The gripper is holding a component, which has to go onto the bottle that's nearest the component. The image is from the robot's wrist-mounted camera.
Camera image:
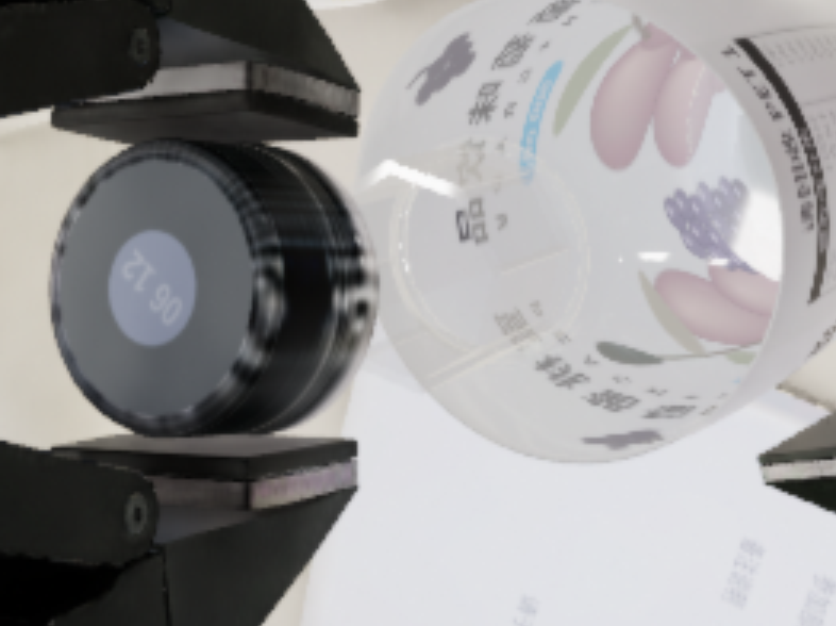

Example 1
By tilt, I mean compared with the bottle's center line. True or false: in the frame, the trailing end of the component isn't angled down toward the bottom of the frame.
True
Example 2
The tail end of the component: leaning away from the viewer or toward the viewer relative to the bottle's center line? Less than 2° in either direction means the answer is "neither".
toward
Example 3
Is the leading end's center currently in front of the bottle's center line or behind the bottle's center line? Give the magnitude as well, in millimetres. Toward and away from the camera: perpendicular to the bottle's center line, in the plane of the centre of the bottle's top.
13.4 mm behind
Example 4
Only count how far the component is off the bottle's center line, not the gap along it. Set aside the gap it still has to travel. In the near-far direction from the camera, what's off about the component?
It's too far from the camera.
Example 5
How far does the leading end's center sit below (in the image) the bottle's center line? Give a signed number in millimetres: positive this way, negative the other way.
-3.9
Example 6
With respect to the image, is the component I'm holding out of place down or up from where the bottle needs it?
up
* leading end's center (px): (259, 289)
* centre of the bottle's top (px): (403, 278)
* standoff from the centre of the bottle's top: 8.8 mm
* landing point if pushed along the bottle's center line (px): (305, 274)
